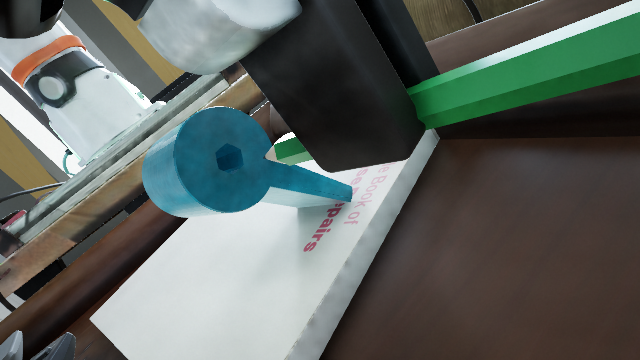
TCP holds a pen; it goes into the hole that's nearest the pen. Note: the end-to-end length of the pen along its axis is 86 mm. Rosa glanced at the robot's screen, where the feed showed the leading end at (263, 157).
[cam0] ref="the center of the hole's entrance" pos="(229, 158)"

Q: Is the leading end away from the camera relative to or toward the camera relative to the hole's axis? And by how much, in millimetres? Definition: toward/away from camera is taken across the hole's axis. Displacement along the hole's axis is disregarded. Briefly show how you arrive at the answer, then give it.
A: Leading end at (263, 157), hole at (229, 158)
Gap along the axis ≈ 7.1 mm
Pushed straight in, it lands at (251, 161)
Its miss has a component of 18.8 px away from the camera
Scale that way ≈ 3.13 px/mm
Offset = 18.8 / 3.13 = 6.0 mm
Final answer: 6.0 mm away

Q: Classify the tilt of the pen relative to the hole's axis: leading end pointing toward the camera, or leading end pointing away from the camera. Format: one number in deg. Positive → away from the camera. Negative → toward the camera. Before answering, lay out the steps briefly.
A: If it were straight, the pen would be seen about 32° from end-on
It's seen about 32° from end-on
Its back end leans 32 - 32 = 0°
Final answer: 0

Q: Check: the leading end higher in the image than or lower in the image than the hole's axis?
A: lower

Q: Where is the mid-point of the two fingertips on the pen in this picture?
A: (382, 136)

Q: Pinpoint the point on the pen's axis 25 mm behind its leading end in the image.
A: (320, 139)

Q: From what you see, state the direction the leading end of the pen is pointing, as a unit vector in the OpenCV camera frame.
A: [-0.63, 0.12, 0.77]

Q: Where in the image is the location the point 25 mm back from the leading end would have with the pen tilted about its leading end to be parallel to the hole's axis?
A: (320, 139)
